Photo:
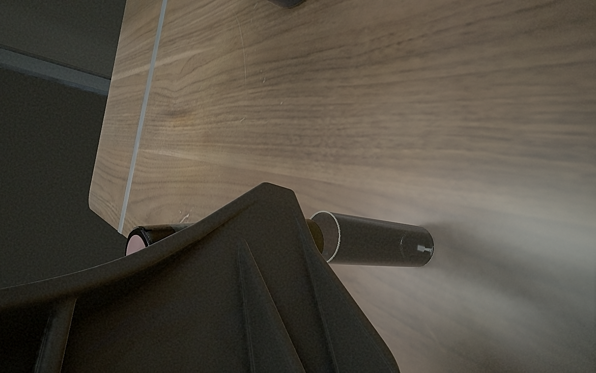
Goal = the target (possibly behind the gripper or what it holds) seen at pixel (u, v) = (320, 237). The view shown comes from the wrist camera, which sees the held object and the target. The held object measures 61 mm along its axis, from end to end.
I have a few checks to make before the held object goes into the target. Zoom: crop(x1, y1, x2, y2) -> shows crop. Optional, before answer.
crop(270, 200, 370, 300)
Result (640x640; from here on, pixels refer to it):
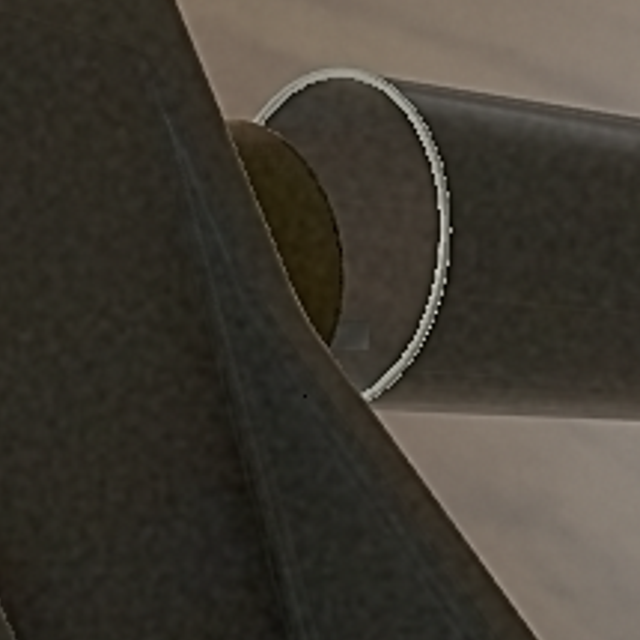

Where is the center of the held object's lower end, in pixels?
[244, 262]

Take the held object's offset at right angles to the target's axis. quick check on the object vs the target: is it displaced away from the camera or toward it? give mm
away from the camera, 2.2 mm

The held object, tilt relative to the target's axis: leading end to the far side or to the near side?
Far side

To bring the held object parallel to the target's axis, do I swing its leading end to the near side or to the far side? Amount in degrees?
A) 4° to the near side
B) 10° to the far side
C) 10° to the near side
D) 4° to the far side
A

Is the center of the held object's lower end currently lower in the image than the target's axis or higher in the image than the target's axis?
Lower

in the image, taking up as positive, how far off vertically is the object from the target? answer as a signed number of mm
-1.7 mm

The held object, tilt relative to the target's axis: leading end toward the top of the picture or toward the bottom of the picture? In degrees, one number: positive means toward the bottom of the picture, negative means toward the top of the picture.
-9

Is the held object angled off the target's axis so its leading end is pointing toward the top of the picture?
Yes

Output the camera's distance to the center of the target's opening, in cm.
14.7 cm

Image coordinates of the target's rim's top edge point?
[338, 76]

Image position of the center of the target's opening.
[324, 238]

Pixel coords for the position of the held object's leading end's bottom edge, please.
[247, 407]

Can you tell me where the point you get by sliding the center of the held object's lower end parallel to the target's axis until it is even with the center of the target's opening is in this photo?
[295, 267]

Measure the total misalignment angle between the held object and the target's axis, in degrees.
10°
